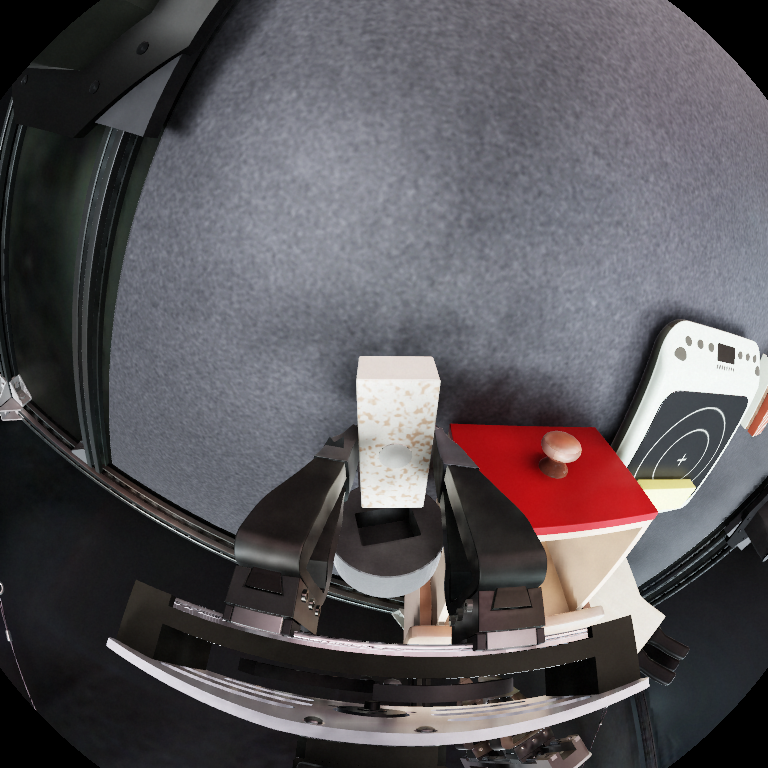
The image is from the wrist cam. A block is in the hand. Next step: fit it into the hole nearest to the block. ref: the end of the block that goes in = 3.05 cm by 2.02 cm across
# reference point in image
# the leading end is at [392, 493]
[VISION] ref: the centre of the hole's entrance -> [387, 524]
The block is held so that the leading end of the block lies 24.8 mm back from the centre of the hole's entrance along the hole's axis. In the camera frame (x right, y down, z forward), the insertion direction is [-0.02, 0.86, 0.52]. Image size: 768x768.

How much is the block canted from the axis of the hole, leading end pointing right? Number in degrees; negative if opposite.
0
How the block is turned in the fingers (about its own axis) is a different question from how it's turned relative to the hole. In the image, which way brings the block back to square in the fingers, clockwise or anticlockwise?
clockwise
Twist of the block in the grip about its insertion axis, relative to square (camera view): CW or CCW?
CCW
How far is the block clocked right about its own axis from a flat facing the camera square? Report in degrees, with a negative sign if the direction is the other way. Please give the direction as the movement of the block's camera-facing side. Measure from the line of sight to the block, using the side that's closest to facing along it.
4
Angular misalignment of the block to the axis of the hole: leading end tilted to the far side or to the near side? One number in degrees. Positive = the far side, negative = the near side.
0
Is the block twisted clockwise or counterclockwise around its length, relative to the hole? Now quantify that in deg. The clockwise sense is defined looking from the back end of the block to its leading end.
12° clockwise
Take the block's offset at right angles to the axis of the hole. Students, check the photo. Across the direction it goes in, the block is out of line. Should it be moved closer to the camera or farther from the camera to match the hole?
Closer
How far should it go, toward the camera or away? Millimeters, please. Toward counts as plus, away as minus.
+3 mm
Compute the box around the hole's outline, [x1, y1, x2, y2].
[354, 504, 421, 546]
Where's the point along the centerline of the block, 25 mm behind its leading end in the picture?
[393, 458]
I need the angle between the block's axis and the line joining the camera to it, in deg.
40
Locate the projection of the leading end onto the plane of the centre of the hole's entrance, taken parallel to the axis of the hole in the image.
[390, 520]
